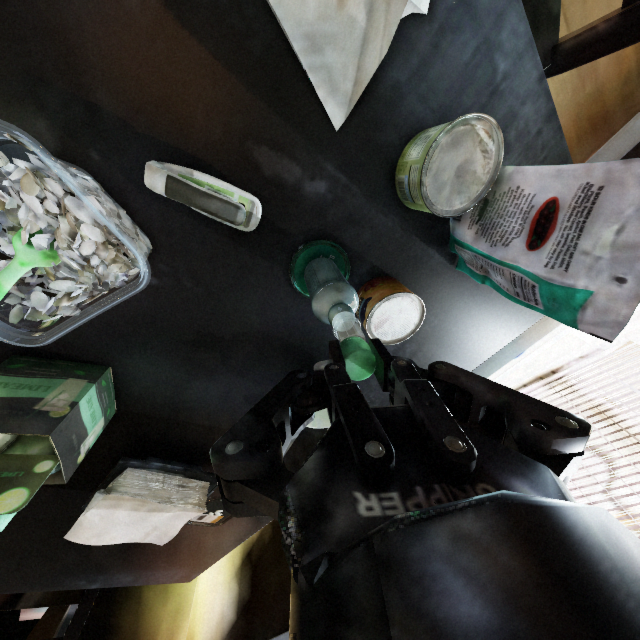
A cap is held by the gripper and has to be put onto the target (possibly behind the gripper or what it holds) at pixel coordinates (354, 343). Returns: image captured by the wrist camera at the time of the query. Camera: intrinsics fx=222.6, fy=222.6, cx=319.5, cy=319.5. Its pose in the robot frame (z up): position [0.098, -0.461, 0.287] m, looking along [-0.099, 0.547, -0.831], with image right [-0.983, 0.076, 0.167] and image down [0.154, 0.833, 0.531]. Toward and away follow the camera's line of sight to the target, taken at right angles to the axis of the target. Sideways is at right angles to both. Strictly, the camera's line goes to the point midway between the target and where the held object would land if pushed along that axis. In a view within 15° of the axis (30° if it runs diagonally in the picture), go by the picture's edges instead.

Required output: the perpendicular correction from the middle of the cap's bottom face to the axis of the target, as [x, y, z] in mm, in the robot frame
[-3.5, -0.7, 0.0]

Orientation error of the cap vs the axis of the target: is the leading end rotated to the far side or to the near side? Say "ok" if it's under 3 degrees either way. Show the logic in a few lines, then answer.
If it were straight, the cap would be seen about 44° from end-on
It's seen about 28° from end-on
Its rear end leans 44 - 28 = 16° to the near side, so its leading end points to the far side
So: far side

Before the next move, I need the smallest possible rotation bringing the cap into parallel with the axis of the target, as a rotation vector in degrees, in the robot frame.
[-16, -5, 0]

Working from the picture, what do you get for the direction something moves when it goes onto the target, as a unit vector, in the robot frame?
[0.00, 0.00, -1.00]

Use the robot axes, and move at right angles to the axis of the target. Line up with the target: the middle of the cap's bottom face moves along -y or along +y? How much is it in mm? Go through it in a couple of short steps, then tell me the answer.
Move right ≈ 3.6 mm, along [-0.95, -0.33, 0.00]
Move to the far side ≈ 0.5 mm, along [-0.33, 0.95, 0.00]
y: 3.6 × -0.33 + 0.5 × 0.95 = -0.7 mm
So: 0.7 mm -y
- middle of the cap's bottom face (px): (352, 351)
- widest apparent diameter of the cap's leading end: 32 px
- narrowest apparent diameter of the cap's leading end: 29 px
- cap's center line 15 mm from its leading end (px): (356, 360)
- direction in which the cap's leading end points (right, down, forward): [-0.05, -0.30, 0.95]
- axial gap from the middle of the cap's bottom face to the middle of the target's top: 7.8 mm
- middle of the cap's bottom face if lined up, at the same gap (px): (357, 349)
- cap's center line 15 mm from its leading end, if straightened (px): (358, 364)
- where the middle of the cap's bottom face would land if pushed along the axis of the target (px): (349, 344)
